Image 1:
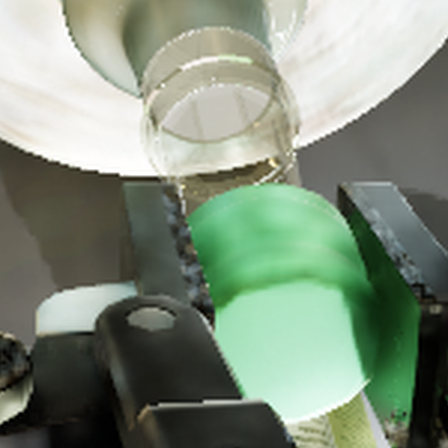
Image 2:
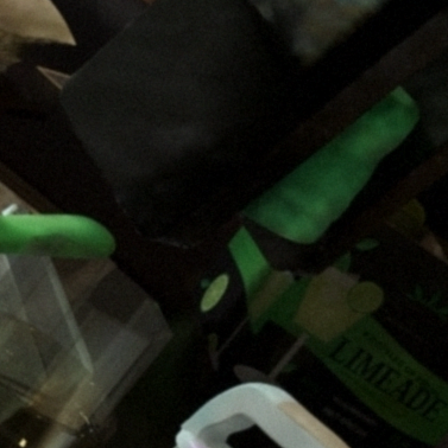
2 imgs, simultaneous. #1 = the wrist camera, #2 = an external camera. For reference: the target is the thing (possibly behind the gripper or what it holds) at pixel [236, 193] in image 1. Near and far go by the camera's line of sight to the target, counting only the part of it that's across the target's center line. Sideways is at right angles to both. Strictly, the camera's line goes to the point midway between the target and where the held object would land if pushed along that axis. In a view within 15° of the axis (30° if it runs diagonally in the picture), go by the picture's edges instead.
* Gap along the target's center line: 19.9 mm
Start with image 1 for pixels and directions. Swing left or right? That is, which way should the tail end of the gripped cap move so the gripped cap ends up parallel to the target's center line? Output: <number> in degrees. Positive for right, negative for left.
-1
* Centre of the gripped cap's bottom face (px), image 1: (259, 260)
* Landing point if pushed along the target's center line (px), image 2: (121, 303)
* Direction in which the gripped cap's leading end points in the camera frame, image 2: [-0.55, 0.76, 0.33]
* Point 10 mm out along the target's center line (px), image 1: (247, 234)
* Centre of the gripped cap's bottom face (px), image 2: (224, 172)
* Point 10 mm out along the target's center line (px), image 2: (153, 221)
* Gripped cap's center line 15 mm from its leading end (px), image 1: (279, 334)
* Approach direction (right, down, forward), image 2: [-0.55, 0.77, 0.32]
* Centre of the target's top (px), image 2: (103, 285)
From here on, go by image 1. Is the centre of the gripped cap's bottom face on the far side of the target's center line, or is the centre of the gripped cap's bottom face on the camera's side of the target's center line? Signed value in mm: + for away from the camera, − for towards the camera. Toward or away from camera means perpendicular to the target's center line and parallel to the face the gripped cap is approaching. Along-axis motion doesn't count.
-3.2
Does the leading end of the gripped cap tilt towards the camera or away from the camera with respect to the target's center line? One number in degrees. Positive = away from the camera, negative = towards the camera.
1
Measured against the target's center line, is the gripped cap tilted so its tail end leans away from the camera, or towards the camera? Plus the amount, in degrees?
Towards, 1 degree
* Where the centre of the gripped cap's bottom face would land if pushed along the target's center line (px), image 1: (237, 175)
